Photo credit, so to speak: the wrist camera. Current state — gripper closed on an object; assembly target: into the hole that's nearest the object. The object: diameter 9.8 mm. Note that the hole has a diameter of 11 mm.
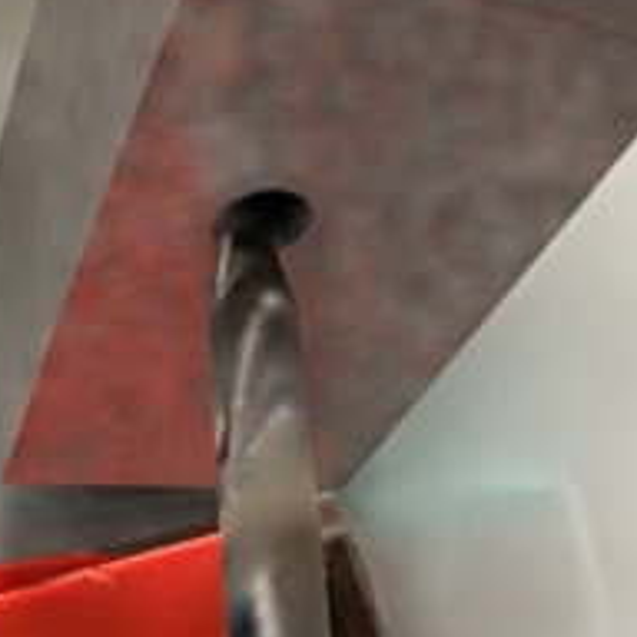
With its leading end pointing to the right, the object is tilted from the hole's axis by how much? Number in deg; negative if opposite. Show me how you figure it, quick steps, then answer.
Leading end at [246, 242]
30 mm back along its center line: [266, 476]
If it were straight, that would be at [299, 468]
The difference has a component of 33.9 px to the left
At about 9.89 px/mm, that's 33.9 / 9.89 = 3.4 mm
Its tail end leans asin(3.4 / 30) = 7° that way, so its leading end points to the right
=> 7
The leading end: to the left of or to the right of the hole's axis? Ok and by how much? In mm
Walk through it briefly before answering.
Leading end at [246, 242], hole at [265, 222]
Gap along the axis ≈ 2.3 mm
Pushed straight in, it lands at [242, 227]
Its miss has a component of 23.9 px to the left
Scale that way ≈ 8.7 px/mm
Offset = 23.9 / 8.7 = 2.7 mm
=> left, 2.7 mm
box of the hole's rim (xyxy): [218, 189, 312, 253]
